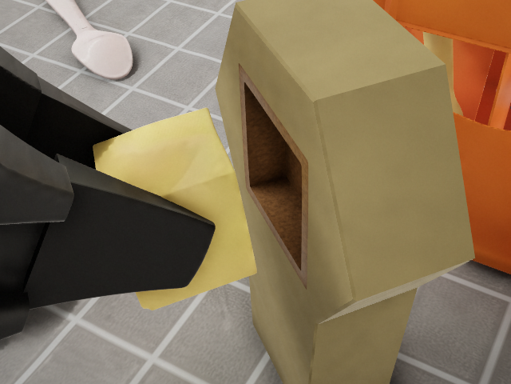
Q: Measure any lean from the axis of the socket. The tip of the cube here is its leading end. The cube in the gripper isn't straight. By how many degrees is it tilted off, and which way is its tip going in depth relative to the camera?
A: 10°, tip toward the camera
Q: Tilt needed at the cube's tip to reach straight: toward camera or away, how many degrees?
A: Away, 10°
